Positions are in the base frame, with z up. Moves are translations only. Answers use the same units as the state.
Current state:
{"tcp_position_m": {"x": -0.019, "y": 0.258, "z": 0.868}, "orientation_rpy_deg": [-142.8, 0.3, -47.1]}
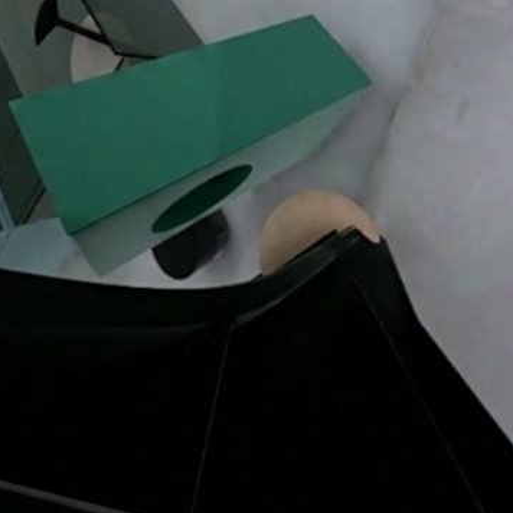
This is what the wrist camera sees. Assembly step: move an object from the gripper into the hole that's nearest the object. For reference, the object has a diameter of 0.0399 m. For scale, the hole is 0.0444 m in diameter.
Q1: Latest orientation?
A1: [-142.8, 0.3, -47.1]
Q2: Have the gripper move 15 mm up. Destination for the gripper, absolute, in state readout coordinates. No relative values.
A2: {"x": -0.019, "y": 0.258, "z": 0.883}
